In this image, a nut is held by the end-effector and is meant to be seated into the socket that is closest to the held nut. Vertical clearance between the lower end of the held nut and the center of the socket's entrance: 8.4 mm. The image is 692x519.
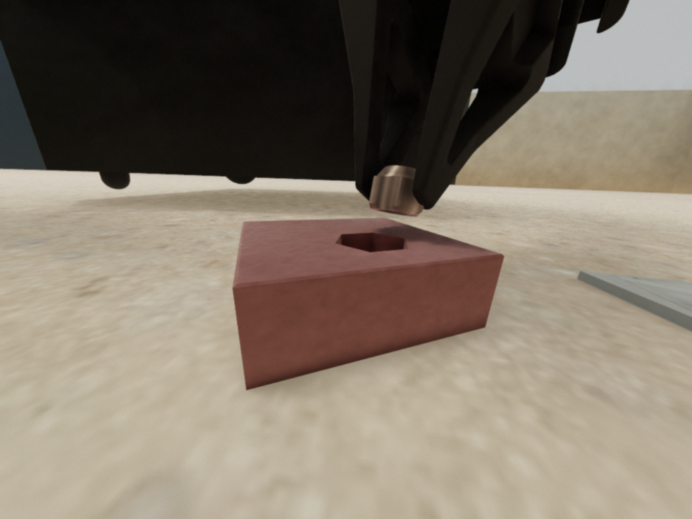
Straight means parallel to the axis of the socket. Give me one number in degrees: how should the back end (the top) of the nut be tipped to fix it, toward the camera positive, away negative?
+10°
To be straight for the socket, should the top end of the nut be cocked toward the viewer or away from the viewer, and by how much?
Toward the viewer, 10°
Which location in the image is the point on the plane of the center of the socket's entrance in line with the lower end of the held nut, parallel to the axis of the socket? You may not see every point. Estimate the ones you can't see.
(391, 234)
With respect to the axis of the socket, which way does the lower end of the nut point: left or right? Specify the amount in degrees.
left, 6 degrees
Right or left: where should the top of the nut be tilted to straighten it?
left
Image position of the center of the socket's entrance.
(371, 240)
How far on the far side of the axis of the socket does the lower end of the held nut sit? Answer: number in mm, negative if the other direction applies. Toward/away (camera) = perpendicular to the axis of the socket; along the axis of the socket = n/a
13.2
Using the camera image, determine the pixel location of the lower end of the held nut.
(393, 212)
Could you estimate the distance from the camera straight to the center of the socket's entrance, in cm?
8.1 cm
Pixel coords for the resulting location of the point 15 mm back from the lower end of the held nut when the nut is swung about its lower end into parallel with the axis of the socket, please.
(397, 170)
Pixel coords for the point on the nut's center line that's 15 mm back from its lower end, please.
(401, 171)
